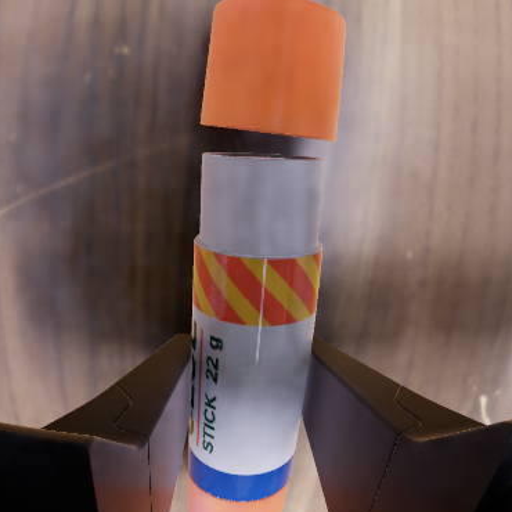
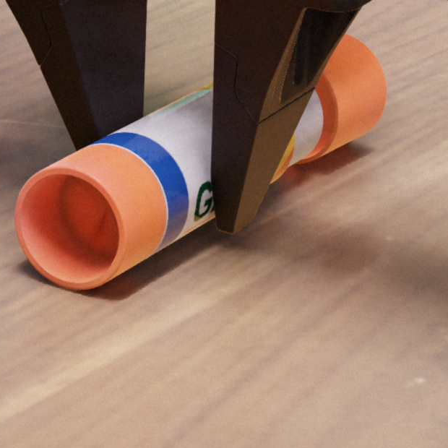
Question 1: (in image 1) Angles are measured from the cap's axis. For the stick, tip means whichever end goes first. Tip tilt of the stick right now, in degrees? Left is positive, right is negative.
+4.7°
